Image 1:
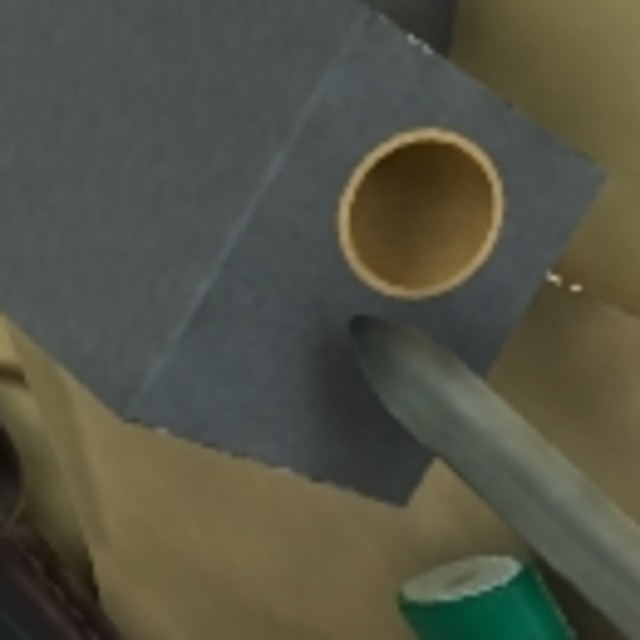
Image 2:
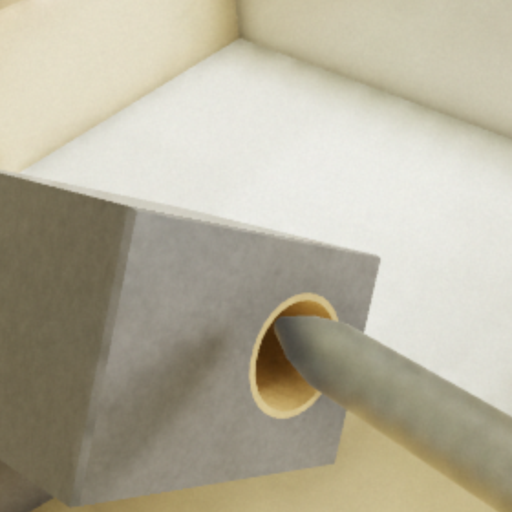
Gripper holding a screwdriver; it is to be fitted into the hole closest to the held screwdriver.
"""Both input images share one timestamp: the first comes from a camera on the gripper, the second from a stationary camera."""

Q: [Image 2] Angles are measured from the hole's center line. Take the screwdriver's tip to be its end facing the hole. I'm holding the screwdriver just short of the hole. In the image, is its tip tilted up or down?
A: Up
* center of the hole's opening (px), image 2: [297, 356]
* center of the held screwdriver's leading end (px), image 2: [280, 324]
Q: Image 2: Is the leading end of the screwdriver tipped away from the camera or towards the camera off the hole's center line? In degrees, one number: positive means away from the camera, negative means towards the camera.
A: +5
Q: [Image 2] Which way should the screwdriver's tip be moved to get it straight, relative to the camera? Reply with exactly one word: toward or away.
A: toward
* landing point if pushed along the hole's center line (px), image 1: [320, 292]
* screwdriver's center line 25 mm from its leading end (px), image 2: [487, 449]
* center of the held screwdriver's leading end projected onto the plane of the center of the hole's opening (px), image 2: [245, 312]
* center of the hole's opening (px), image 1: [424, 216]
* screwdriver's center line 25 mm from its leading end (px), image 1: [578, 532]
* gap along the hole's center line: 4.7 mm
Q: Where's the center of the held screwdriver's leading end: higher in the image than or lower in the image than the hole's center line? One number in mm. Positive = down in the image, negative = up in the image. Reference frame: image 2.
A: -2.4
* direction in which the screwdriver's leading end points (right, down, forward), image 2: [-0.68, -0.35, 0.65]
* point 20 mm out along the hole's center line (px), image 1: [590, 337]
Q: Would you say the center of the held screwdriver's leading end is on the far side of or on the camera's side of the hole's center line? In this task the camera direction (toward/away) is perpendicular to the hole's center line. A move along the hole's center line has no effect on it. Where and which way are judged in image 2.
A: camera's side
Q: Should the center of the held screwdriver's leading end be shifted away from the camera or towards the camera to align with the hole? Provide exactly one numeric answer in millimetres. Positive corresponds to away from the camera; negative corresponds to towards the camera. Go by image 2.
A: +9.5
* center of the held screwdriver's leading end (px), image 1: [357, 321]
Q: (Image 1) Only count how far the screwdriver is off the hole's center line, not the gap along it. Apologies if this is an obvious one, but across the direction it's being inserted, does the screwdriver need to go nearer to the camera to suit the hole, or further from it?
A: further
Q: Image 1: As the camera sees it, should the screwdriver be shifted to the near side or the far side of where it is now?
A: the far side
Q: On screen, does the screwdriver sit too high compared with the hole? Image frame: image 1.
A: No
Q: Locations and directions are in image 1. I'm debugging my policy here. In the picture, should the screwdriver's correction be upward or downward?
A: Upward
